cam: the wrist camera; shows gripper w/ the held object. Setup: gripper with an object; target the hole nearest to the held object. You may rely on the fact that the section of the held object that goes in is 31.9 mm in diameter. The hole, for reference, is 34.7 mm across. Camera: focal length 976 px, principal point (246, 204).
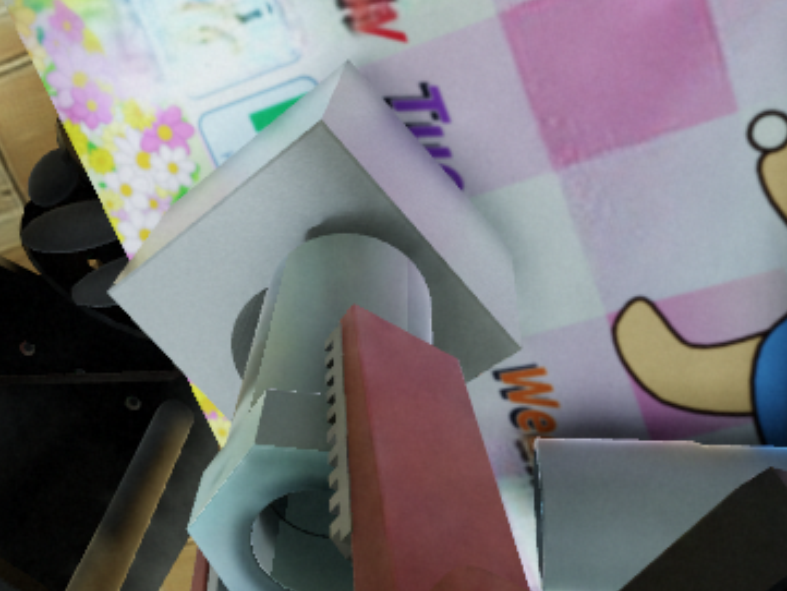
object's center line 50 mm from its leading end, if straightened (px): (311, 463)
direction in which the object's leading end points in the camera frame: [0.15, -0.41, 0.90]
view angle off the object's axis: 30.3°
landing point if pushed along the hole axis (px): (353, 281)
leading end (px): (347, 307)
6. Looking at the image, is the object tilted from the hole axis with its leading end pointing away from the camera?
no
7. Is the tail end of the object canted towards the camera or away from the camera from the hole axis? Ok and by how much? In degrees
away, 1.8°
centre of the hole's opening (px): (310, 352)
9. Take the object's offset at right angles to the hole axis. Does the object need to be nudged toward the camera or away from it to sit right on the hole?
Away from it
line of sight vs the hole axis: 31.3°
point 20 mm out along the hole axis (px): (296, 404)
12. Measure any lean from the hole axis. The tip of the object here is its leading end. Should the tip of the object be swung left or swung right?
It should be swung right.
